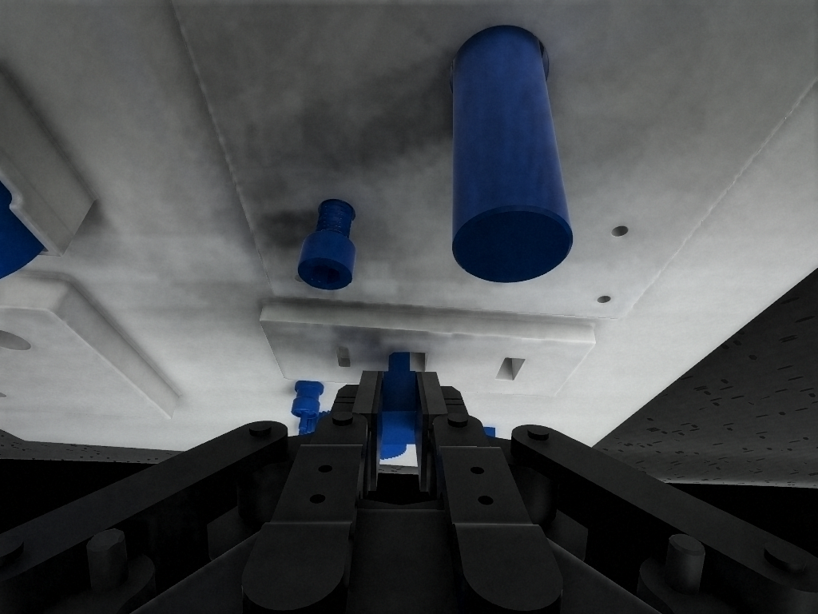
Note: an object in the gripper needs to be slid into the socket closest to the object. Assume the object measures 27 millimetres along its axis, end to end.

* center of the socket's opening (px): [413, 363]
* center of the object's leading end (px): [399, 366]
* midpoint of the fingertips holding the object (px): [398, 407]
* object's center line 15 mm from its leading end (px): [399, 399]
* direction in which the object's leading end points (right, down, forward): [-0.01, -0.70, 0.71]
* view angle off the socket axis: 64°
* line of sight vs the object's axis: 52°
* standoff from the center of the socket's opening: 3.0 mm
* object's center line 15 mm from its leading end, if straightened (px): [396, 403]
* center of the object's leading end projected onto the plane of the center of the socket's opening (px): [400, 359]
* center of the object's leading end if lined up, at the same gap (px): [413, 370]
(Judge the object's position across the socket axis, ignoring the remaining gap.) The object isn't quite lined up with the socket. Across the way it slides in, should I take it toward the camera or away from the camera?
away
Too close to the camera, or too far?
Too close.
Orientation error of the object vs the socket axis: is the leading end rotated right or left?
left
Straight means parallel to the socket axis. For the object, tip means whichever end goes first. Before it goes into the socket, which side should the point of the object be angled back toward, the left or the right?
It should be angled back toward the right.
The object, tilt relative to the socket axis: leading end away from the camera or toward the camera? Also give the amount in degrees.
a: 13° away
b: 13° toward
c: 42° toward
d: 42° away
a
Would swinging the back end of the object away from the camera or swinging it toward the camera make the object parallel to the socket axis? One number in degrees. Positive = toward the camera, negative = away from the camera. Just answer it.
-13
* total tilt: 13°
